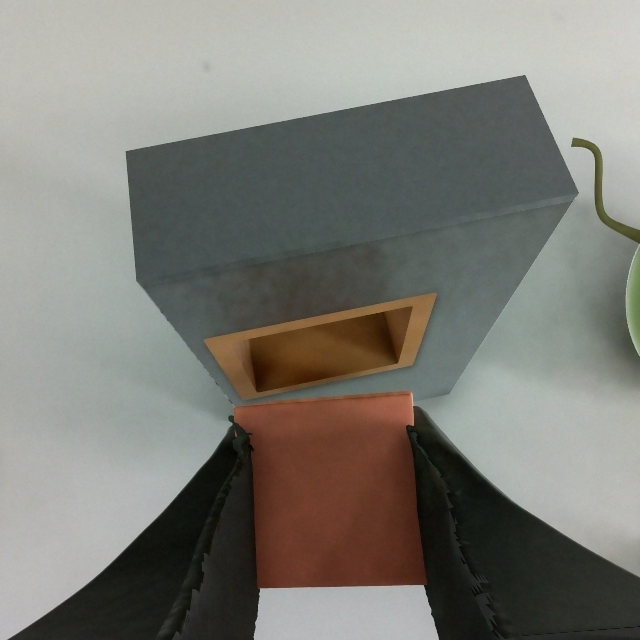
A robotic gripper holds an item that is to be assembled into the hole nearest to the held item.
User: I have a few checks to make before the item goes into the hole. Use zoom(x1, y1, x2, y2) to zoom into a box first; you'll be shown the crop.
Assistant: zoom(160, 260, 510, 610)
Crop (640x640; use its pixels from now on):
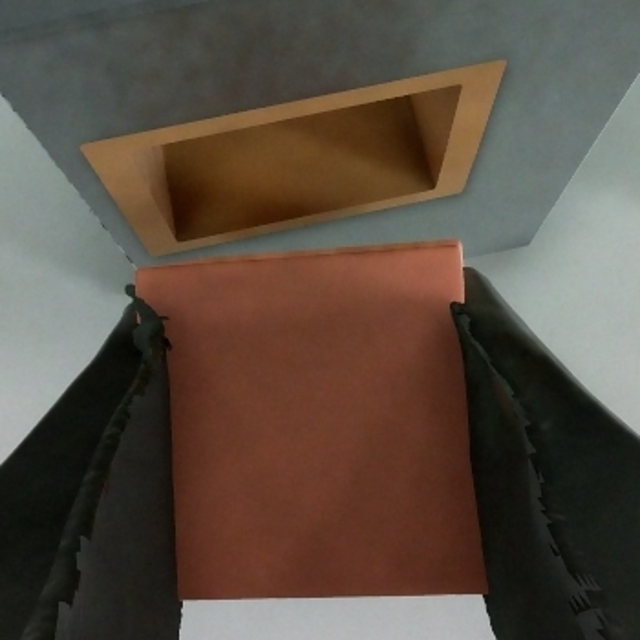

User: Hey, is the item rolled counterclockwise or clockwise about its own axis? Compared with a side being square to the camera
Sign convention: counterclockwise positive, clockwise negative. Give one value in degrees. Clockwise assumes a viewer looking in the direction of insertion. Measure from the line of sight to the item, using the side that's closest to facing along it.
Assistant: 8

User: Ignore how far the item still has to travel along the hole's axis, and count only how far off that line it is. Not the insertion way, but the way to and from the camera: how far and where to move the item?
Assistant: 2.6 mm closer to the camera

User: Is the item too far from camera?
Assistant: Yes

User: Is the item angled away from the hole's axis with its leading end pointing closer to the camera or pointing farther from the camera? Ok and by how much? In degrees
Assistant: Closer, 16 degrees

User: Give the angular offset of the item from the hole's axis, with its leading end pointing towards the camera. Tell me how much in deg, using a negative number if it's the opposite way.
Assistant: 16

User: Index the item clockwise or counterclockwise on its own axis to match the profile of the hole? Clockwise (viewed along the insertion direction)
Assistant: Clockwise

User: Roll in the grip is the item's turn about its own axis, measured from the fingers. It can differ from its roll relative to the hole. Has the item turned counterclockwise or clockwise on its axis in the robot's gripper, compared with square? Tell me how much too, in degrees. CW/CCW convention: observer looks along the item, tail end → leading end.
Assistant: Counterclockwise, 7 degrees

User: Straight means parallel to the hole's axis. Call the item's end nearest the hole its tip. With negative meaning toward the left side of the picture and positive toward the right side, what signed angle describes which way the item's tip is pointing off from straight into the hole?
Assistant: +8°
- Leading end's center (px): (315, 251)
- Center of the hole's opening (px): (302, 173)
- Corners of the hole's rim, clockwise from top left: (126, 151), (464, 82), (435, 189), (177, 243)
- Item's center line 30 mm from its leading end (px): (335, 508)
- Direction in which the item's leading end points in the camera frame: [-0.08, -0.99, 0.12]
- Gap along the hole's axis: 9.2 mm
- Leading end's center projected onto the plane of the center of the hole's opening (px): (300, 180)
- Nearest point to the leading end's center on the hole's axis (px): (318, 245)
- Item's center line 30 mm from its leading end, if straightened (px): (371, 512)
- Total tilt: 17 degrees
